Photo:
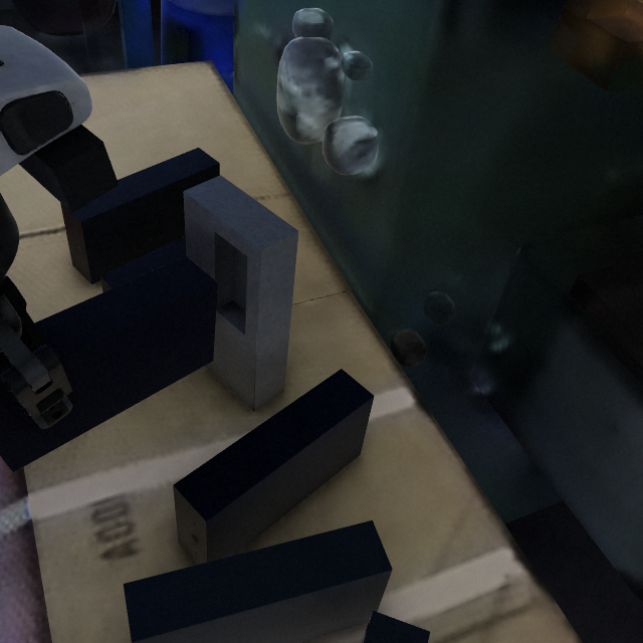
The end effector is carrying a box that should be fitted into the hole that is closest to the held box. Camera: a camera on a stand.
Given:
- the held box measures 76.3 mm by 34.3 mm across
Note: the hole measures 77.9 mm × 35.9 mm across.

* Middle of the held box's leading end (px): (200, 310)
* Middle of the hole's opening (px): (230, 285)
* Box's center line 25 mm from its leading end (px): (171, 324)
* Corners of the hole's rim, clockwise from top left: (214, 231), (247, 256), (245, 335), (215, 310)
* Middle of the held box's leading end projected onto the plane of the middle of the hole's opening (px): (236, 290)
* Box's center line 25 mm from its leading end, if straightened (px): (171, 326)
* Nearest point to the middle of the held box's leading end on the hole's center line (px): (194, 304)
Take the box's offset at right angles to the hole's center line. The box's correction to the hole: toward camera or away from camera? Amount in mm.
Away from camera, 4.8 mm.
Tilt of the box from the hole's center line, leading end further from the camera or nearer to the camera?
Further
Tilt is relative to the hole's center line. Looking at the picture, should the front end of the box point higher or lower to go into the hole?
higher
